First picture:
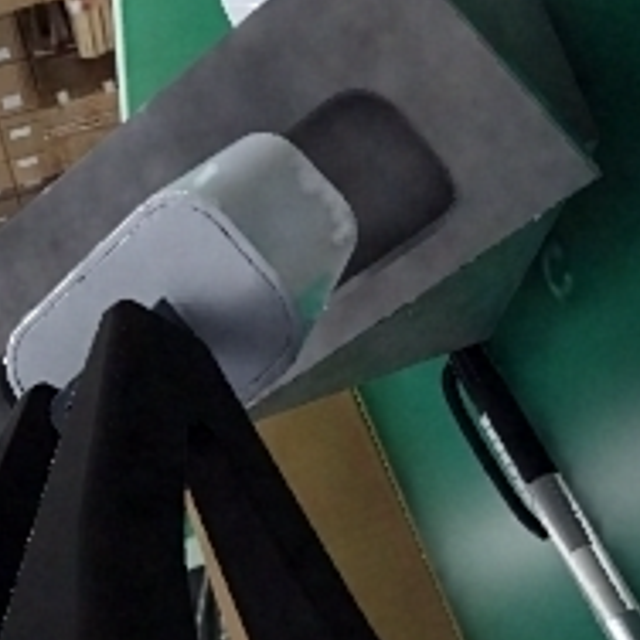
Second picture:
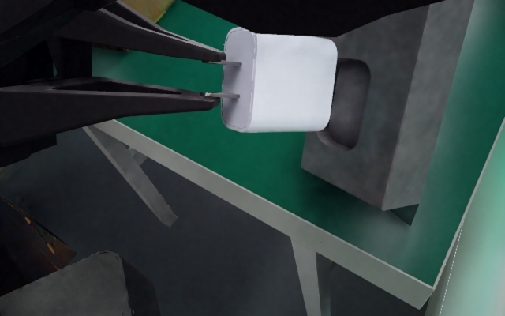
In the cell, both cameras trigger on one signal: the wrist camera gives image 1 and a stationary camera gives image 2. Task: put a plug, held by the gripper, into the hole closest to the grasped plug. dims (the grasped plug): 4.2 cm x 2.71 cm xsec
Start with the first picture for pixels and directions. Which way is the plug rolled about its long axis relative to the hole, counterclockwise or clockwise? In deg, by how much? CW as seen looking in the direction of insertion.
Counterclockwise, 5 degrees

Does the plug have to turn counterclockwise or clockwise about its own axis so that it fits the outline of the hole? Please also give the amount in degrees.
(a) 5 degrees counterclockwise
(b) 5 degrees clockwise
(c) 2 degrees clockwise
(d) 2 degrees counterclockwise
b

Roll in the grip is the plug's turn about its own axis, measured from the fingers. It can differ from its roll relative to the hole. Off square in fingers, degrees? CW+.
-6°

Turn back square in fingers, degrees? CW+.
+6°

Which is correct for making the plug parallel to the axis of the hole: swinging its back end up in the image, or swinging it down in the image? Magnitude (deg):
0 degrees
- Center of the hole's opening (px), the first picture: [325, 205]
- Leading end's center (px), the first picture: [237, 248]
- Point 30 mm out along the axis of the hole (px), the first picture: [293, 253]
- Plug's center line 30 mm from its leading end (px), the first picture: [177, 311]
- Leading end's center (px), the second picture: [314, 85]
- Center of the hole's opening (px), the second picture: [340, 104]
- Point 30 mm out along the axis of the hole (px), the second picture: [296, 103]
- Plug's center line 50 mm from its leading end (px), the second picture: [221, 78]
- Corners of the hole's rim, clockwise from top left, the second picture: [327, 56], [374, 61], [354, 156], [313, 139]
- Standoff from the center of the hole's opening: 25.7 mm
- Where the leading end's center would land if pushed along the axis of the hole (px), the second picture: [352, 88]
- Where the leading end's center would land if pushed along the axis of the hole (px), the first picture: [271, 209]
